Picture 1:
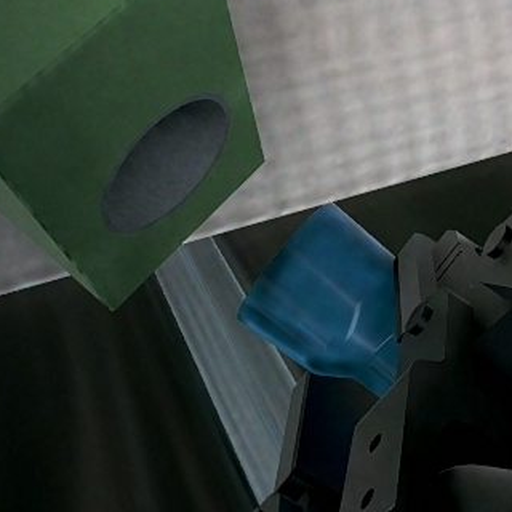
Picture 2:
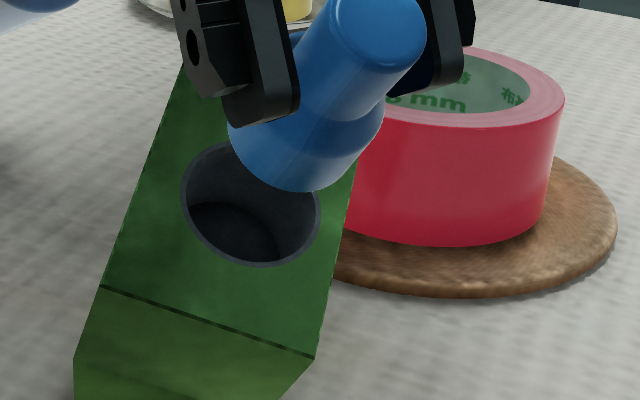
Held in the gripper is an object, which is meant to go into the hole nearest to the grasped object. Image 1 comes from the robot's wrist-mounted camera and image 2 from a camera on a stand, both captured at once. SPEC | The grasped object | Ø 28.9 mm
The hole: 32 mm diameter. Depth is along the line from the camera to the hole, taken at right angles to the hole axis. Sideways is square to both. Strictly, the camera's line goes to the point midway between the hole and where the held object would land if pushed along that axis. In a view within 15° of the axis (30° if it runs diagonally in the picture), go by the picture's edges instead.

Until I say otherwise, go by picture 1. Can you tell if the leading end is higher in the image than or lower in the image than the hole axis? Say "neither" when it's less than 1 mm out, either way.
neither
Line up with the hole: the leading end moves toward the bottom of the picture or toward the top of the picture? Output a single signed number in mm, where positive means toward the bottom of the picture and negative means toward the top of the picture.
-0.1
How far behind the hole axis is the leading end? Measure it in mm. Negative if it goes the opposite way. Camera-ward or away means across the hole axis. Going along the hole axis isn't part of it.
0.1
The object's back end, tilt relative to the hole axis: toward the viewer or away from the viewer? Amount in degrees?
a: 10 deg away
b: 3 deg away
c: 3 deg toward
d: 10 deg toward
a
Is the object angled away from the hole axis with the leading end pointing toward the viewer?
Yes
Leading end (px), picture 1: (285, 259)
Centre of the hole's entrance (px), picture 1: (169, 164)
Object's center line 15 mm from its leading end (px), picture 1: (345, 307)
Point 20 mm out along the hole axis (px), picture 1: (241, 223)
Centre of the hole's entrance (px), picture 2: (252, 201)
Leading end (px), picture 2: (292, 128)
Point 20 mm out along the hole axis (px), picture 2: (276, 157)
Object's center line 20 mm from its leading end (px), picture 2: (325, 88)
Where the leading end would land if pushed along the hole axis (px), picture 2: (251, 201)
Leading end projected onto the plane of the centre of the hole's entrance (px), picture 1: (169, 165)
